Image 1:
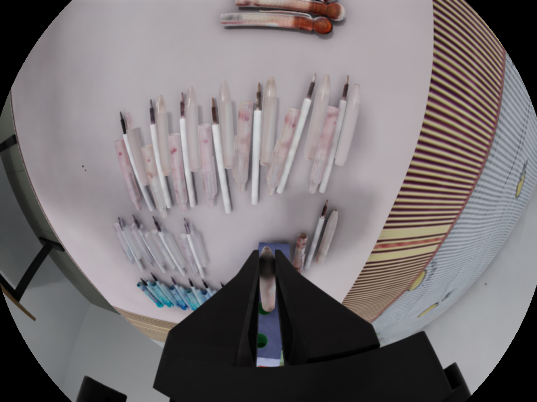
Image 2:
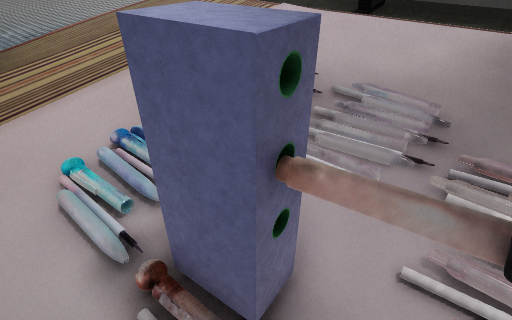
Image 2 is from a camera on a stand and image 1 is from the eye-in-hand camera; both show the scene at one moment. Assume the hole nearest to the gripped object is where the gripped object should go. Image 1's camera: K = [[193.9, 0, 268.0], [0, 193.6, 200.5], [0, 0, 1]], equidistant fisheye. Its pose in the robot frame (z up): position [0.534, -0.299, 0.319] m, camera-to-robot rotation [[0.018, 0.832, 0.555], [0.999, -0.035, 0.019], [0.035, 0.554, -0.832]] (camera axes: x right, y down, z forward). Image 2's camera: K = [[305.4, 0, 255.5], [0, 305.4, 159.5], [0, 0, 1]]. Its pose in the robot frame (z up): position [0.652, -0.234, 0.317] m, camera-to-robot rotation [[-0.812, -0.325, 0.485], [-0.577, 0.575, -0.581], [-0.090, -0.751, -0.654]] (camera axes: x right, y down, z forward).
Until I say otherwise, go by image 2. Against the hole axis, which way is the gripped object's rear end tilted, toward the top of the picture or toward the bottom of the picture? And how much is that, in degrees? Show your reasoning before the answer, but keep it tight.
Leading end at (282, 167)
50 mm back along its center line: (445, 222)
If it were straight, that would be at (442, 230)
The difference has a component of 8.7 px toward the top of the picture
At about 3.78 px/mm, that's 8.7 / 3.78 = 2.3 mm
Its rear end leans asin(2.3 / 50) = 3° that way, so its leading end points toward the bottom of the picture
=> 3° up
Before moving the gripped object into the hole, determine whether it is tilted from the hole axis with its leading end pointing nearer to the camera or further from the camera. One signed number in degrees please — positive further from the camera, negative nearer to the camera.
3
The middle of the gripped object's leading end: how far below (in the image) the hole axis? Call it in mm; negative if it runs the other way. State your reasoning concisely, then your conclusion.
Leading end at (282, 167), hole at (285, 160)
Gap along the axis ≈ 1.2 mm
Pushed straight in, it lands at (279, 166)
Its miss has a component of 7.7 px toward the bottom of the picture
Scale that way ≈ 2.83 px/mm
Offset = 7.7 / 2.83 = 2.7 mm
=> 2.7
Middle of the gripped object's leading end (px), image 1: (268, 307)
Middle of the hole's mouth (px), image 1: (264, 308)
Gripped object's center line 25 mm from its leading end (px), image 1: (268, 296)
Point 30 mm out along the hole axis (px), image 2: (368, 192)
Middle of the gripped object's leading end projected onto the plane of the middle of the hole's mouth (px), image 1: (268, 308)
